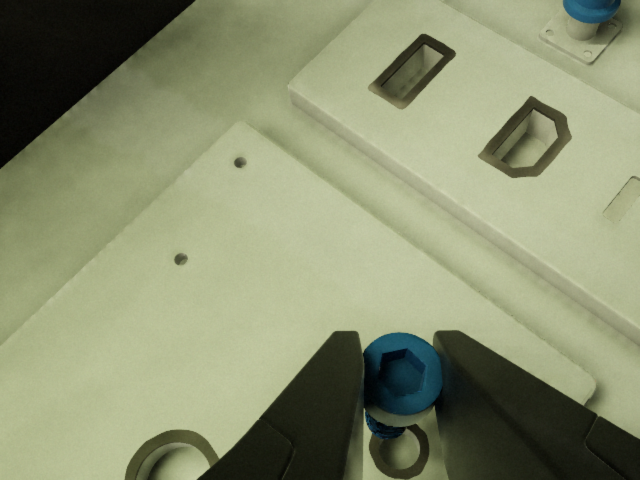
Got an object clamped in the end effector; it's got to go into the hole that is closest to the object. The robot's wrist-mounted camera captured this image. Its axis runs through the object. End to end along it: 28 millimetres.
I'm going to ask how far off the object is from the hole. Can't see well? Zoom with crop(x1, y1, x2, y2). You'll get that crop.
crop(320, 310, 490, 480)
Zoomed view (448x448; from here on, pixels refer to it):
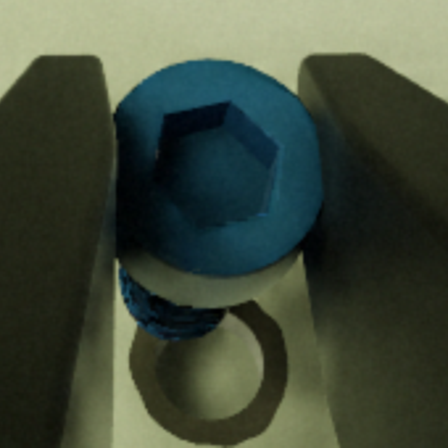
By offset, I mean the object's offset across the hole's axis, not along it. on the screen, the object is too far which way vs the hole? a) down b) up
b
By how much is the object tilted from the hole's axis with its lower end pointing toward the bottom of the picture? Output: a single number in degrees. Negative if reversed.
4
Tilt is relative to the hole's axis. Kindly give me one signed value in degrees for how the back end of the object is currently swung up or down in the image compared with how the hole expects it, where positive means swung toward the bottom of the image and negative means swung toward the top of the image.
-4°
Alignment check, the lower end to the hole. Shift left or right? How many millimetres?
2 mm right
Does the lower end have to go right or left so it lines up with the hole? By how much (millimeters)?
2 mm right
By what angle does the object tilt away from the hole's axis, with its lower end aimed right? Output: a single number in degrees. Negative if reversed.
-5
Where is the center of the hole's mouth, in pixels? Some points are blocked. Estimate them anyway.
x=208, y=362
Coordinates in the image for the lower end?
x=176, y=281
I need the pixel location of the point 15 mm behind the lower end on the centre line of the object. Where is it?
x=195, y=225
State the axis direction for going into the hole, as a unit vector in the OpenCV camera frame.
[0.09, 0.41, 0.91]
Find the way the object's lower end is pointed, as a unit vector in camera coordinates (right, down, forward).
[0.01, 0.47, 0.88]
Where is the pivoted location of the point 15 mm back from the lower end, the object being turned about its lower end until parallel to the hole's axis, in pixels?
x=176, y=240
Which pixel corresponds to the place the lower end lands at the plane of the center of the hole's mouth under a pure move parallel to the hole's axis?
x=176, y=325
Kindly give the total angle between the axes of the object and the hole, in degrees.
6
